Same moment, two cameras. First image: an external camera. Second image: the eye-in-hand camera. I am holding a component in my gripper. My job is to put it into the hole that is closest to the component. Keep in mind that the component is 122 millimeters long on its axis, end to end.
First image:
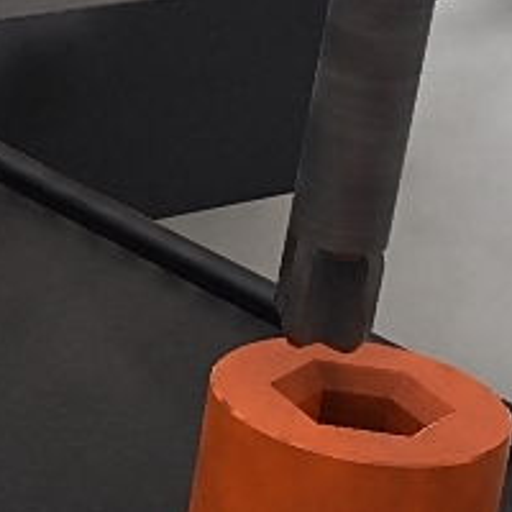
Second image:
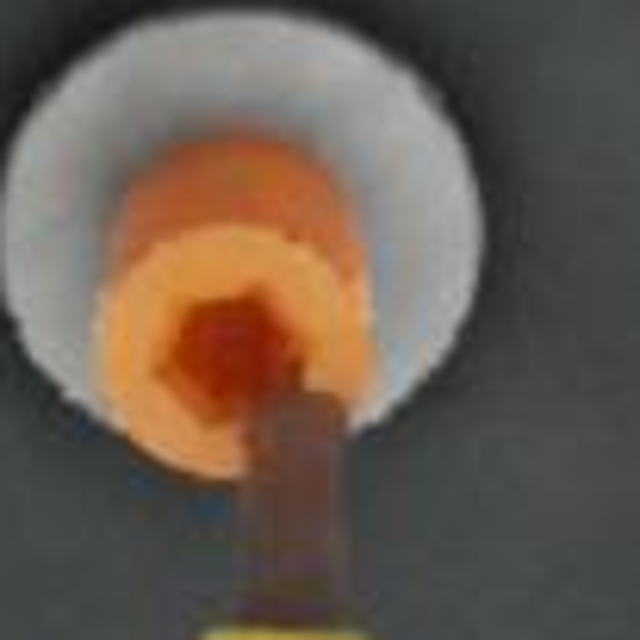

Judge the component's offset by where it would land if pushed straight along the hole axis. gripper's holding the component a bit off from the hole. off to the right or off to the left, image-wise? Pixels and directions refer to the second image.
to the right

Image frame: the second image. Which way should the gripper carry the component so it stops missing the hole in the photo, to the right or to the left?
It should carry it to the left.

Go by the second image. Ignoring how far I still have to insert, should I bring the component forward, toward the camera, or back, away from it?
I should bring it forward.

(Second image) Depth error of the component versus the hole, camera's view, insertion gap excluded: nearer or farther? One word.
farther

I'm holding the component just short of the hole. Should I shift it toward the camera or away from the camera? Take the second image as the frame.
I should shift it toward the camera.
